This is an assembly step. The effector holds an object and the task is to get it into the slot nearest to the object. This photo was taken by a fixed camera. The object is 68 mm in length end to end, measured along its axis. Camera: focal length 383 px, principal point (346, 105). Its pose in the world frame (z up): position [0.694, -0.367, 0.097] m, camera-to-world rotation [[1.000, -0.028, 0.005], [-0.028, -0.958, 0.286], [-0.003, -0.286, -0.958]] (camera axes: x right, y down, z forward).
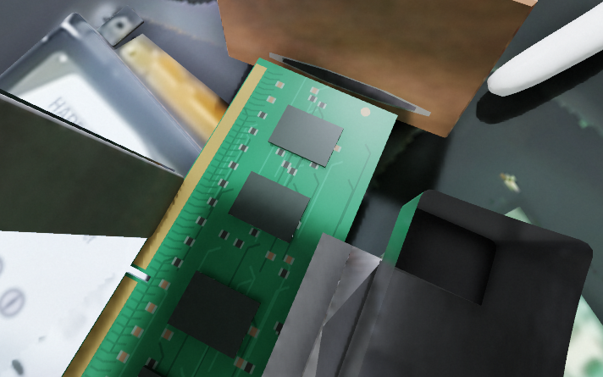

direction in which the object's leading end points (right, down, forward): [0.41, -0.84, 0.37]
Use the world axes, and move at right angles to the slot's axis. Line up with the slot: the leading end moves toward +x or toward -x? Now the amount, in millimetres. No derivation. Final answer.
+x, 1.9 mm
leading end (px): (326, 86)
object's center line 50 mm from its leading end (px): (184, 360)
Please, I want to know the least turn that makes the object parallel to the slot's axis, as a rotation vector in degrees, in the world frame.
[-11, 6, 2]
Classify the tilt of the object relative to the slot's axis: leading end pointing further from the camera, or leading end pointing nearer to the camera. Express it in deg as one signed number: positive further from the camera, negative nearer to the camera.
-12
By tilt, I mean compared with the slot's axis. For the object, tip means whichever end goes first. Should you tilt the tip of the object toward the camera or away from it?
away
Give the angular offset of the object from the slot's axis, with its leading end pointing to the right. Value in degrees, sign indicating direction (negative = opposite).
0
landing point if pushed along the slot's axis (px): (338, 65)
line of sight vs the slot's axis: 53°
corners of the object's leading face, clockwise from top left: (259, 57), (397, 115), (396, 117), (260, 59)
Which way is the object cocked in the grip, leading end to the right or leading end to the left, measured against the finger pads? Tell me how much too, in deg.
right, 1°
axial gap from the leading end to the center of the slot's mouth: 6.1 mm
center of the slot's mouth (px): (347, 83)
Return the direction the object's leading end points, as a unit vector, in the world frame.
[0.43, 0.89, -0.12]
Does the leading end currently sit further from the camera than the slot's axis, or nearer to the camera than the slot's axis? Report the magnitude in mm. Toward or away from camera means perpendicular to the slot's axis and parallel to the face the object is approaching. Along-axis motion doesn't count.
nearer, 4.2 mm
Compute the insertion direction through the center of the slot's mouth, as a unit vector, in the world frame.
[0.38, 0.87, -0.32]
